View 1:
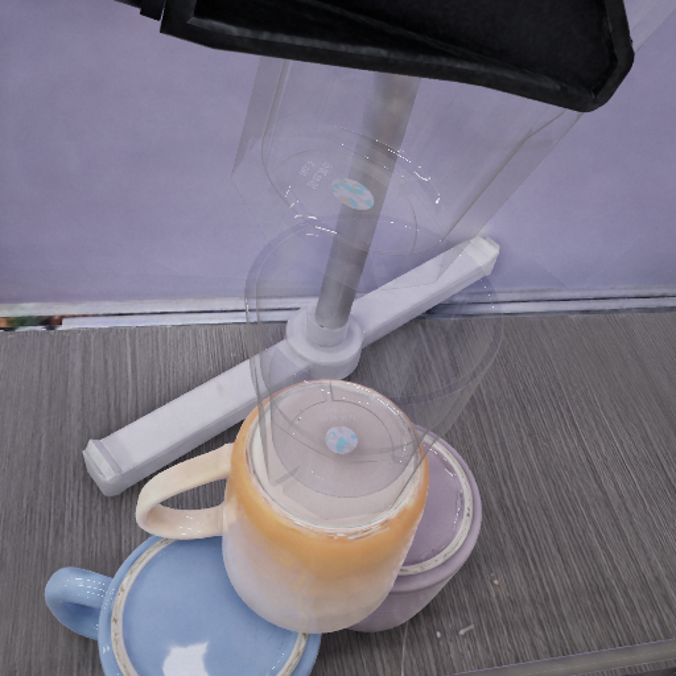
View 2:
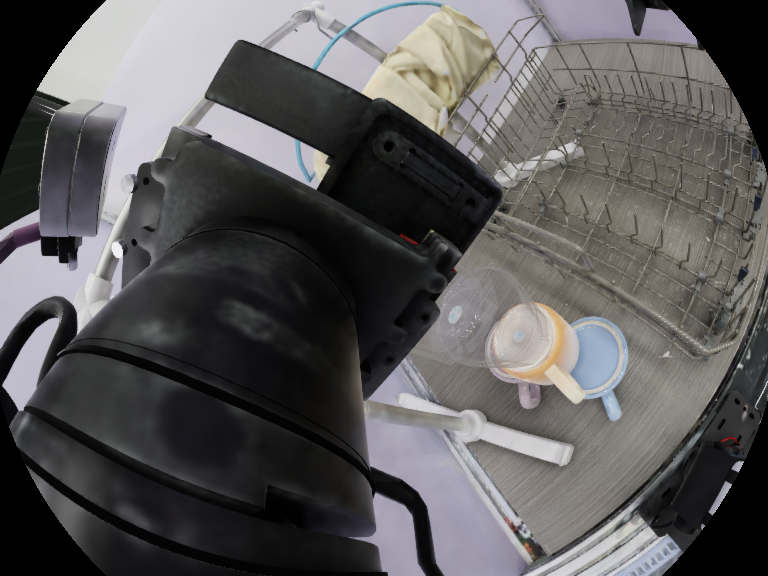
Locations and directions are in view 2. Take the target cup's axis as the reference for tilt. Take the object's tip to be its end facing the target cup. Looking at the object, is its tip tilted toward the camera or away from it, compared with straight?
toward

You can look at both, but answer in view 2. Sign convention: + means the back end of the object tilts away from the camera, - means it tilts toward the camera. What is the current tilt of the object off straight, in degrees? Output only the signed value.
+15.0

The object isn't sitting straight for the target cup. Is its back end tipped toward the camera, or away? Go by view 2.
Away

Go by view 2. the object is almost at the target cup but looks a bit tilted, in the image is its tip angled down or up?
its tip is angled down.

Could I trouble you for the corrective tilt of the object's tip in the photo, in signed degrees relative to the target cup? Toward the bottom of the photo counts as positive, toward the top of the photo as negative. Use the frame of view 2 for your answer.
-2.9°

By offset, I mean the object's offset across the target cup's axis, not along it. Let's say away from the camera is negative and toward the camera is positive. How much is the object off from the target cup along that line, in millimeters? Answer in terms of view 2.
+12.6 mm

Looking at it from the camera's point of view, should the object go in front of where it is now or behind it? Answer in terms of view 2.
behind

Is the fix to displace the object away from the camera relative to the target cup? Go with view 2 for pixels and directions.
Yes

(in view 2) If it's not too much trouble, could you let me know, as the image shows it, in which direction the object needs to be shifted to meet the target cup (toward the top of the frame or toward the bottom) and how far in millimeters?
Toward the top of the frame, 8.0 mm

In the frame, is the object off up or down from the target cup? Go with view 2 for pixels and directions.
down

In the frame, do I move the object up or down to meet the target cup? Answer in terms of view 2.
up
